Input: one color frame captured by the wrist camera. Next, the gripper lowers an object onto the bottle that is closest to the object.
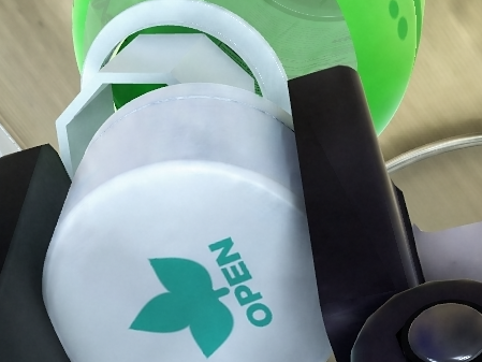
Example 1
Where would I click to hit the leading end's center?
(204, 199)
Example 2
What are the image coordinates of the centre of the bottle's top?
(143, 157)
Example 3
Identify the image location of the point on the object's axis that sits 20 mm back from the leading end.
(194, 299)
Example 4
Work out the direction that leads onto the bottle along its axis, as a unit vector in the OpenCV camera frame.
[0.25, -0.36, 0.90]
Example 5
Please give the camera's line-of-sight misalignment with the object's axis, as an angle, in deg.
29°
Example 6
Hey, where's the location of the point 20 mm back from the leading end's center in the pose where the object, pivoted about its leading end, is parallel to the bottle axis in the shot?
(152, 293)
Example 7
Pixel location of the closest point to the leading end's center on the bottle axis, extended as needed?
(121, 185)
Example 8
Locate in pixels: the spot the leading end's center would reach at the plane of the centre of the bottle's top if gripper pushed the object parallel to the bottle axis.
(220, 169)
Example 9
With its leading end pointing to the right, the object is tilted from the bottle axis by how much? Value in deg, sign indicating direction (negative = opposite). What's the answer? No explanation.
-12
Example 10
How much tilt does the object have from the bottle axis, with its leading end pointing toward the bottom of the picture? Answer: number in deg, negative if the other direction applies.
-1
